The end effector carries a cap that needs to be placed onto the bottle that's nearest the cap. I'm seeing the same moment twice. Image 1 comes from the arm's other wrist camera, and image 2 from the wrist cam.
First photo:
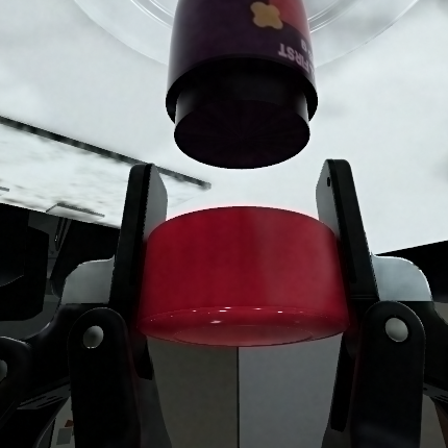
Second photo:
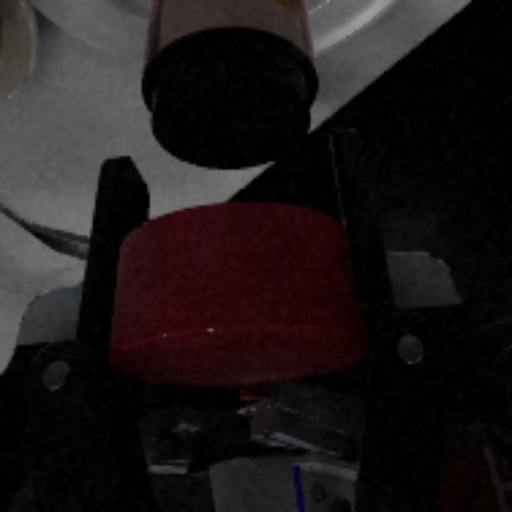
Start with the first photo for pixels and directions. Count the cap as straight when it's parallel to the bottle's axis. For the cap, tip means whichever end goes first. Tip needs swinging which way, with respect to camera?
Toward the camera.
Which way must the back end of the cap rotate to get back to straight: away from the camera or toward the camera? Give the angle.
Away from the camera, 5°
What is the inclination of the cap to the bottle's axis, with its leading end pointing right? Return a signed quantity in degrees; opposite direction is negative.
0
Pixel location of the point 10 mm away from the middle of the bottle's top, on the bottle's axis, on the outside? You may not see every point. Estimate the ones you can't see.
[242, 168]
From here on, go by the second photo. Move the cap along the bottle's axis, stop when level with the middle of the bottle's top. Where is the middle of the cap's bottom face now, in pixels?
[233, 125]
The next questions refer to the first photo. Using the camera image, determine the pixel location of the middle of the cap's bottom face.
[241, 245]
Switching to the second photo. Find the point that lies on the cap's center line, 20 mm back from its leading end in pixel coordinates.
[240, 355]
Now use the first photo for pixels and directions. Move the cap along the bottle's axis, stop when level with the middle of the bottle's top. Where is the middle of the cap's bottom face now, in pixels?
[240, 140]
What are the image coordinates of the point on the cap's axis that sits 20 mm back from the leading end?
[242, 326]
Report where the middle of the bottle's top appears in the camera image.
[241, 139]
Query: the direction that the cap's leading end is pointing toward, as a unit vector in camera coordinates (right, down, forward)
[0.00, -0.83, 0.56]
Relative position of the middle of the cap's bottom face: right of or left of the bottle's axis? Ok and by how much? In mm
Left, 0.6 mm
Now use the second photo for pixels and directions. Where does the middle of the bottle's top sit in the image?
[231, 125]
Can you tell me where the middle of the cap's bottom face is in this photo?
[236, 249]
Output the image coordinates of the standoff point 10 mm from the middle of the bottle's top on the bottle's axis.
[232, 159]
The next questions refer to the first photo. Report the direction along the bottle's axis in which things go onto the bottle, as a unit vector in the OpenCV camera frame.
[0.00, -0.87, 0.49]
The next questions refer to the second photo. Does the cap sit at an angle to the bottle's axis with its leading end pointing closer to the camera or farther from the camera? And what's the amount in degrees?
Closer, 5 deg
